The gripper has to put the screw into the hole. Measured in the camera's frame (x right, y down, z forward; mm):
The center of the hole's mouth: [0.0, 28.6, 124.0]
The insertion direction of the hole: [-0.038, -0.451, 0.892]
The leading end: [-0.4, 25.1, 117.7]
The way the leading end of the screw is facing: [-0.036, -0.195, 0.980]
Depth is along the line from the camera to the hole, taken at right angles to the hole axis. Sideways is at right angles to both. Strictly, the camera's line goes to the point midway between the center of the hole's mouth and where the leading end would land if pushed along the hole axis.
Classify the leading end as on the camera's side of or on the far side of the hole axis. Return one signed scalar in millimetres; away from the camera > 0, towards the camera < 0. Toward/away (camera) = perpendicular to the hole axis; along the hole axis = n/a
-6.0

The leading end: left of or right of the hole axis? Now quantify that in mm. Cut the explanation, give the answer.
Left, 0.3 mm

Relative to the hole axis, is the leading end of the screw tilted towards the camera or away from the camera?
Away

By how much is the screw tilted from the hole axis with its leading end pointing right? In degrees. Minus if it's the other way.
-1
